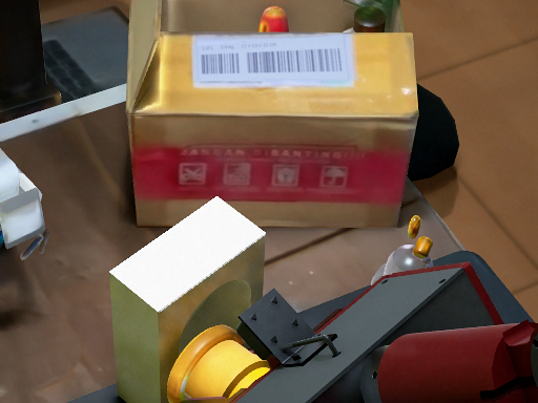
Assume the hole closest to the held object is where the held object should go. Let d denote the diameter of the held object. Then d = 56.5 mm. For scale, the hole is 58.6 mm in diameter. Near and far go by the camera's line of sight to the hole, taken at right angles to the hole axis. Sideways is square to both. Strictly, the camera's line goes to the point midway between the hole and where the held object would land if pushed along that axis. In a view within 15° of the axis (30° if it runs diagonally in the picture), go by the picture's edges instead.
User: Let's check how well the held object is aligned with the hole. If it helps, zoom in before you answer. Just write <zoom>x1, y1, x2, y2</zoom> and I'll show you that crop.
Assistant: <zoom>60, 183, 280, 403</zoom>
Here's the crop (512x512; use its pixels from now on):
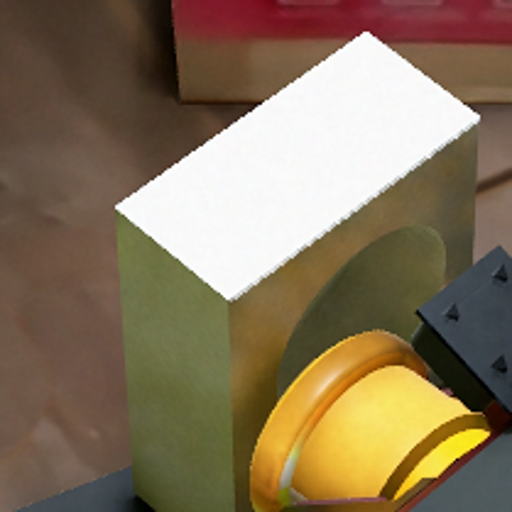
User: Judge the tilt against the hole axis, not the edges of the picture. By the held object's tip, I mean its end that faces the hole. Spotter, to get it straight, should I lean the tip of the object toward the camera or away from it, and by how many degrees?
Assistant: Toward the camera, 2°
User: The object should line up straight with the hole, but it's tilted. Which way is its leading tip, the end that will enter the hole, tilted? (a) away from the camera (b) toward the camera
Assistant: a
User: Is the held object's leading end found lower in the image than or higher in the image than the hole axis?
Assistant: lower
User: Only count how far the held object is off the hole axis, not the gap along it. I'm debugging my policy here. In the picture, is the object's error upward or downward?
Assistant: Downward
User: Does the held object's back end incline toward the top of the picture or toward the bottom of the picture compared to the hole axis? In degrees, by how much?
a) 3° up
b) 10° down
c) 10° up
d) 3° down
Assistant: a
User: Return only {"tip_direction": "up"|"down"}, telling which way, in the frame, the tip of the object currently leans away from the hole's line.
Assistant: {"tip_direction": "down"}
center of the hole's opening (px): (362, 323)
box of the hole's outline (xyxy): [276, 225, 445, 419]
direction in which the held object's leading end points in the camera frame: [-0.73, -0.47, 0.49]
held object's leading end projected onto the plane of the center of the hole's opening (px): (300, 403)
